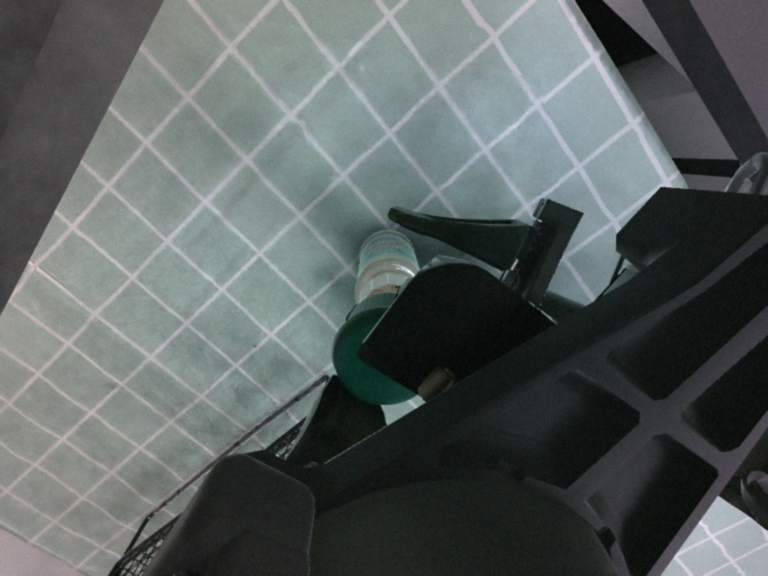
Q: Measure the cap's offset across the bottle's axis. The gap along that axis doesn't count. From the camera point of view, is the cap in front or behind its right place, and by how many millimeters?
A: In front, 2.0 mm
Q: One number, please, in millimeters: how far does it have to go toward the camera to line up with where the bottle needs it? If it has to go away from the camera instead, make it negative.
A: -2.0 mm
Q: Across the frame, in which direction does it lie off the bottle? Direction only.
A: left
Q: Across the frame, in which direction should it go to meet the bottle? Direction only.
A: right
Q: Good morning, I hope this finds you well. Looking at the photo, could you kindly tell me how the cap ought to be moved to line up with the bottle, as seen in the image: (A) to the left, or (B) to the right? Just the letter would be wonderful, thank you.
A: B
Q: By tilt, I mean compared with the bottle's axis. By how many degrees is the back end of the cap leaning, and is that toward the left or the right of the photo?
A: 4.0°, toward the left.
